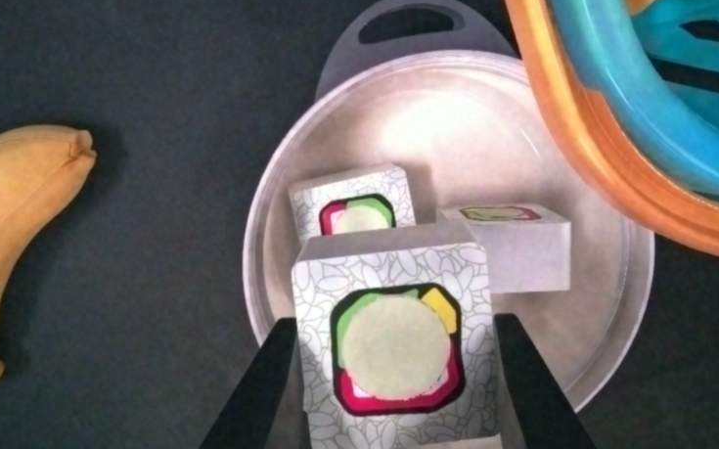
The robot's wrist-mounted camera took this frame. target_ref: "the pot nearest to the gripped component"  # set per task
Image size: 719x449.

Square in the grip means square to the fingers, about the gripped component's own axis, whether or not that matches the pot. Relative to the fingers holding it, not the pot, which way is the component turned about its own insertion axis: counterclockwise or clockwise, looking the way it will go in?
Counterclockwise
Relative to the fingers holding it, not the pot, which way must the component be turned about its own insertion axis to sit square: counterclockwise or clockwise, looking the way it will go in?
Clockwise
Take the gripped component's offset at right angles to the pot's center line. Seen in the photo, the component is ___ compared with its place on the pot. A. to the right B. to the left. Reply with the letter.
B
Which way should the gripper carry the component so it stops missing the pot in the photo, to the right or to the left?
It should carry it to the right.
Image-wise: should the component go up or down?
Up
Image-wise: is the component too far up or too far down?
Too far down
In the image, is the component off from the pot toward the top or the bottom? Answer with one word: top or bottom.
bottom
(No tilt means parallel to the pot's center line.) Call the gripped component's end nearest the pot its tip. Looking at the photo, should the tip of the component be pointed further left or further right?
It should be pointed further left.
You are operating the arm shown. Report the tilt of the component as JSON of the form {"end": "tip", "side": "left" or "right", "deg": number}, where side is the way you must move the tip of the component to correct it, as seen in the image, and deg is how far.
{"end": "tip", "side": "left", "deg": 7}
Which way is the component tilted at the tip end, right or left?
Right
